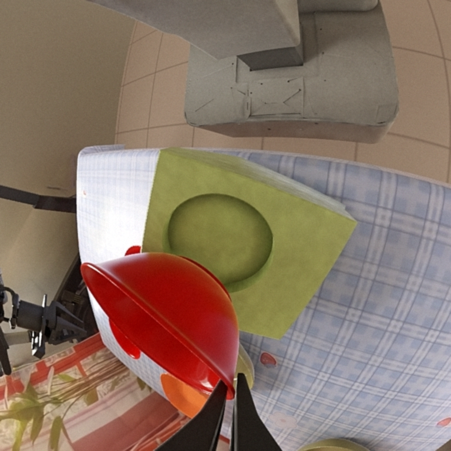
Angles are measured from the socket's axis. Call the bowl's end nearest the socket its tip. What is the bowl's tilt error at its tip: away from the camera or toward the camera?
The tip is off by 18° toward the camera.

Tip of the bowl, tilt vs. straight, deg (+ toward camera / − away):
18°

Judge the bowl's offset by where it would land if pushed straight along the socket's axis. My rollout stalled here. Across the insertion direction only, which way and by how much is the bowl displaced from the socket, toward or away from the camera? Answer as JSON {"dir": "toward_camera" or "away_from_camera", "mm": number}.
{"dir": "away_from_camera", "mm": 21}

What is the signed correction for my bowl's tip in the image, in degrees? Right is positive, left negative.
-20°

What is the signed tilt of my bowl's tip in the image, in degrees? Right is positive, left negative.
20°

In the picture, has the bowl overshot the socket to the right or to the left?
It has overshot to the left.
